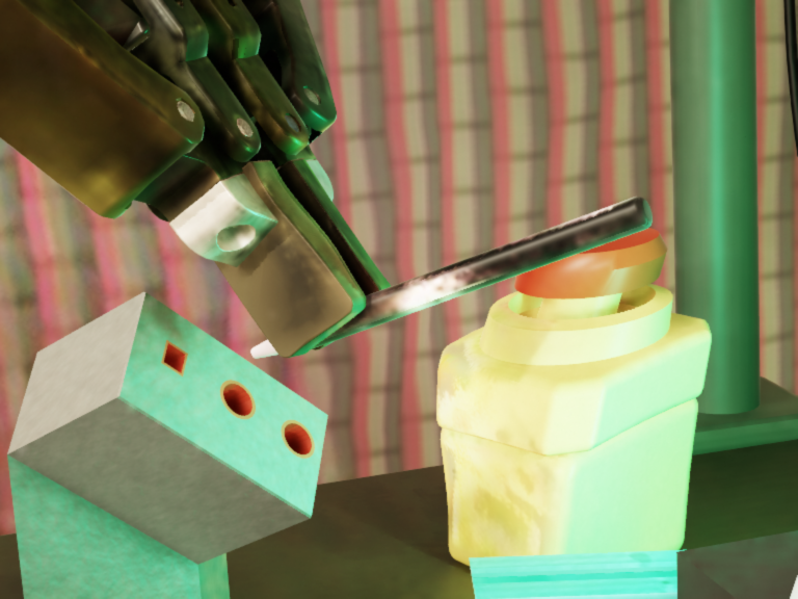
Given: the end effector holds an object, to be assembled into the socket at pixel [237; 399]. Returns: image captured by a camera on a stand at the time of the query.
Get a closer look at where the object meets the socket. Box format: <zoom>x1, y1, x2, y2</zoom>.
<zoom>150, 300, 310, 460</zoom>
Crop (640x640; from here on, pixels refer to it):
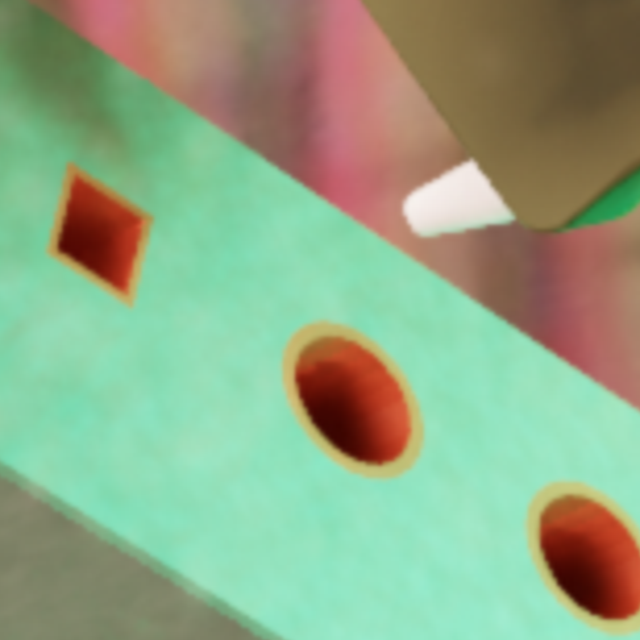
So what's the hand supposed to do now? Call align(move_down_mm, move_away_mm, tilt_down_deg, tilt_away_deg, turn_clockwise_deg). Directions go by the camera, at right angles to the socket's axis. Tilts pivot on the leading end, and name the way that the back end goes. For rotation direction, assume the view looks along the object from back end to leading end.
align(7.7, 3.0, -6, -12, 0)
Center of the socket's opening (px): (353, 400)
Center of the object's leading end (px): (415, 216)
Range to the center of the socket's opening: 39.3 cm
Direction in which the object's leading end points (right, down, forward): [-0.86, 0.31, 0.41]
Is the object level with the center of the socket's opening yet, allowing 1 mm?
No
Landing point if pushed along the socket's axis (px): (261, 294)
